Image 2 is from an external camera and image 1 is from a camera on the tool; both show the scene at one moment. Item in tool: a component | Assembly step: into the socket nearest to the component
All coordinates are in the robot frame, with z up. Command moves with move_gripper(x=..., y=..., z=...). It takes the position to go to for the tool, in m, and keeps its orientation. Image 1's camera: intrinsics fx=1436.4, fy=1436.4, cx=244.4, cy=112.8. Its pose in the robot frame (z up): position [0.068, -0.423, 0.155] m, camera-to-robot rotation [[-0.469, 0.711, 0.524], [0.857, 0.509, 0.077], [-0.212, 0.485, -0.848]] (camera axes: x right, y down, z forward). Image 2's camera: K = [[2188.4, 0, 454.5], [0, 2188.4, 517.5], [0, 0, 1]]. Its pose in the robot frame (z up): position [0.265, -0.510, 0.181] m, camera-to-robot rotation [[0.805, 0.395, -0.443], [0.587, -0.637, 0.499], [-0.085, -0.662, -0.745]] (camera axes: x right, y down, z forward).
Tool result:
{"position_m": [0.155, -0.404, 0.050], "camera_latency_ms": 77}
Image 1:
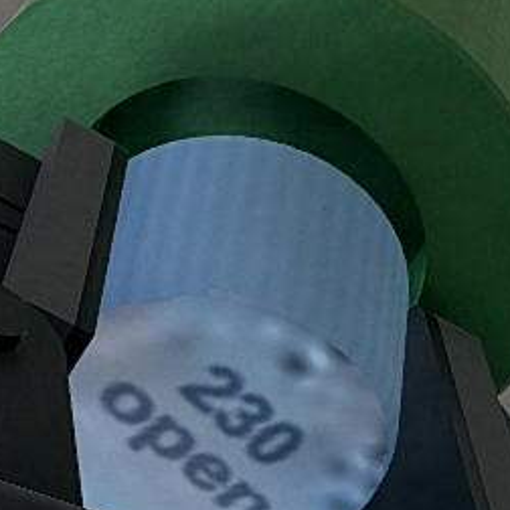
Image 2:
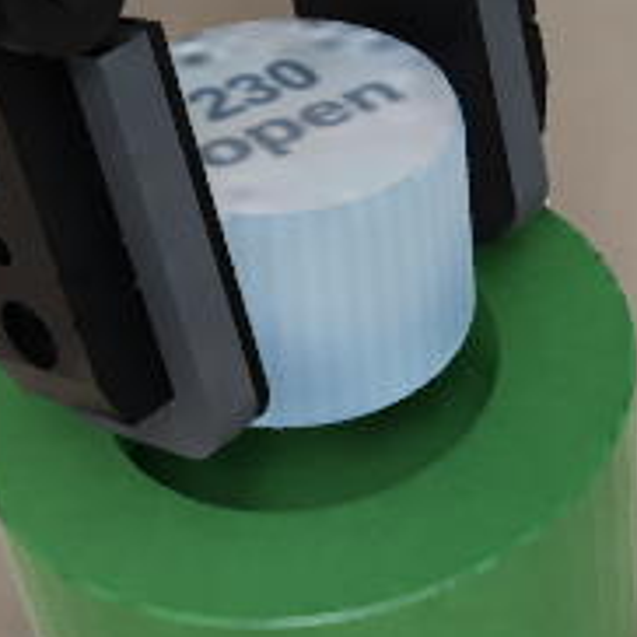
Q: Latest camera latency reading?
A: 77 ms
